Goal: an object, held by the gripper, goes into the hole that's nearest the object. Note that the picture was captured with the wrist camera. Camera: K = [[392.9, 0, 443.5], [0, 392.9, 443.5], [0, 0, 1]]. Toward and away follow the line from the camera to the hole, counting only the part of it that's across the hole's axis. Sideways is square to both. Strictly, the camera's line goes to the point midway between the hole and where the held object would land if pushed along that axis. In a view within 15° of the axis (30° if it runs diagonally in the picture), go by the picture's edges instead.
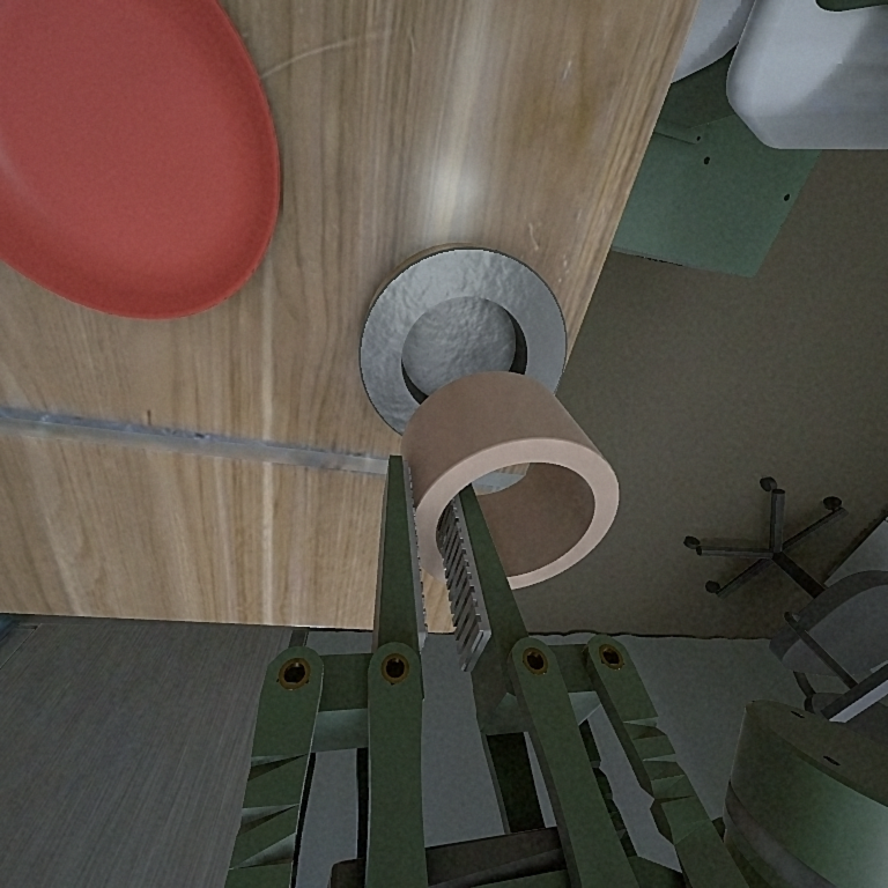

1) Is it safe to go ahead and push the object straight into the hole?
No. Swing the object's tail end 6 degrees nearer to the camera, pivoting on its leading end. Shift the object 0.0075 m to the right and 0.0102 m nearer to the camera. Then push it straight in.
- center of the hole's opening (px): (465,363)
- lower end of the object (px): (484,447)
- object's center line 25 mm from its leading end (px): (498,482)
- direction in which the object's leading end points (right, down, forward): [-0.15, -0.57, 0.81]
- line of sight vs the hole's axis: 20 degrees
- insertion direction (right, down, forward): [-0.10, -0.50, 0.86]
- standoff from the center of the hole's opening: 0.0860 m
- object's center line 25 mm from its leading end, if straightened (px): (495,478)
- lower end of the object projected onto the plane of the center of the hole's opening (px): (459,381)
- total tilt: 6 degrees
